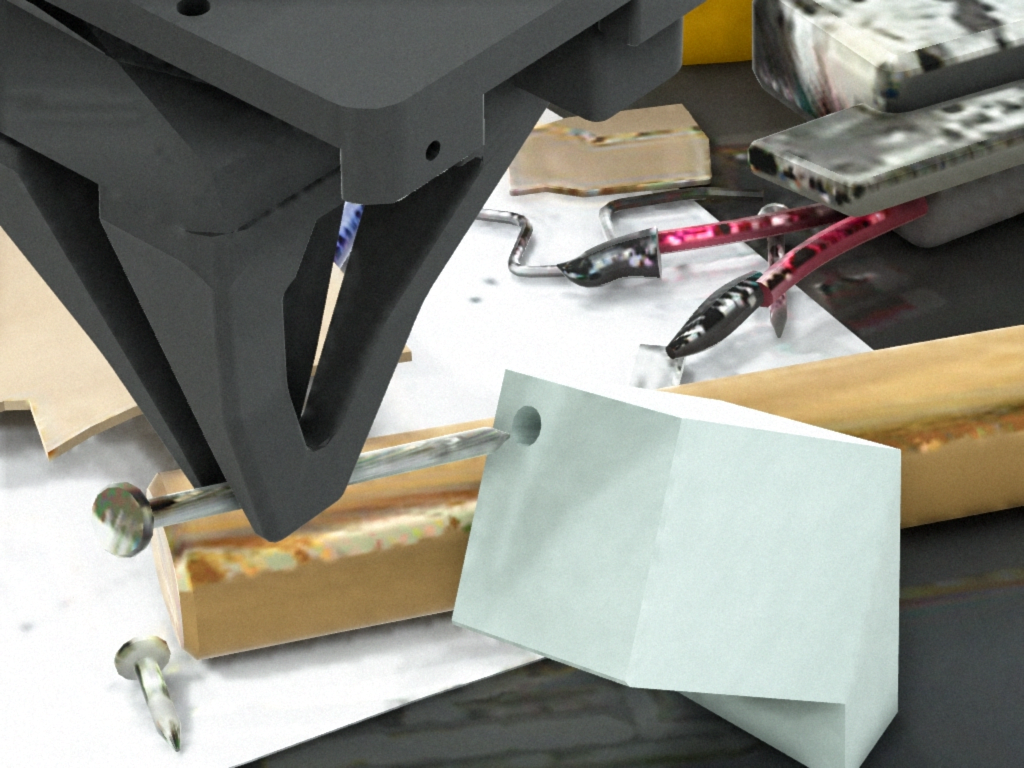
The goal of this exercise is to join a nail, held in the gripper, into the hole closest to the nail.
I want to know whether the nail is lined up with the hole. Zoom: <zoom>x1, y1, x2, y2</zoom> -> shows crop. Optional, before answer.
<zoom>340, 290, 580, 530</zoom>
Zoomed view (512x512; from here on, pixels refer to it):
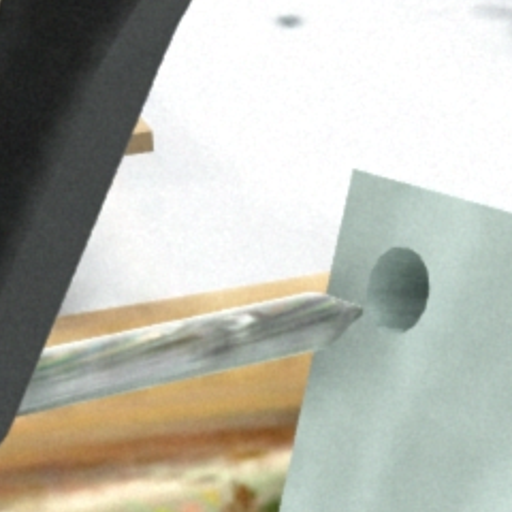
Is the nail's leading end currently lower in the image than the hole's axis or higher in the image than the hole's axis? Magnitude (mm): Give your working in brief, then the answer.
Leading end at (358, 311), hole at (398, 290)
Gap along the axis ≈ 2.4 mm
Pushed straight in, it lands at (383, 314)
Its miss has a component of 26.2 px toward the bottom of the picture
Scale that way ≈ 14.47 px/mm
Offset = 26.2 / 14.47 = 1.8 mm
Answer: lower, 1.8 mm
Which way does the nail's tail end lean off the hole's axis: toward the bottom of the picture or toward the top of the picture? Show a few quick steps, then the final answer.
Leading end at (358, 311)
30 mm back along its center line: (96, 368)
If it were straight, that would be at (36, 267)
The difference has a component of 91.5 px toward the bottom of the picture
At about 15.08 px/mm, that's 91.5 / 15.08 = 6.1 mm
Its tail end leans asin(6.1 / 30) = 12° that way, so its leading end points toward the top of the picture
Answer: down
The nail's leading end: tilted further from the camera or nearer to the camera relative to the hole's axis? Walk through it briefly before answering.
Leading end at (358, 311)
30 mm back along its center line: (96, 368)
If it were straight, that would be at (36, 267)
The difference has a component of 59.9 px nearer to the camera
At about 10.09 px/mm, that's 59.9 / 10.09 = 5.9 mm
Its tail end leans asin(5.9 / 30) = 11° that way, so its leading end points further from the camera
Answer: further
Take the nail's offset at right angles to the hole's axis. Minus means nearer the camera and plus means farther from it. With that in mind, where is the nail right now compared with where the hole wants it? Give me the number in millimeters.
+1.1 mm
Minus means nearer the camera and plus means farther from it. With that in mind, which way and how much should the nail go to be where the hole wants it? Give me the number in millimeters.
-1.1 mm
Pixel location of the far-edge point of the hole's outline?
(367, 286)
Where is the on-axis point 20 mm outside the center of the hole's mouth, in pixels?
(187, 260)
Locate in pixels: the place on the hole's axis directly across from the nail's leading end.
(372, 286)
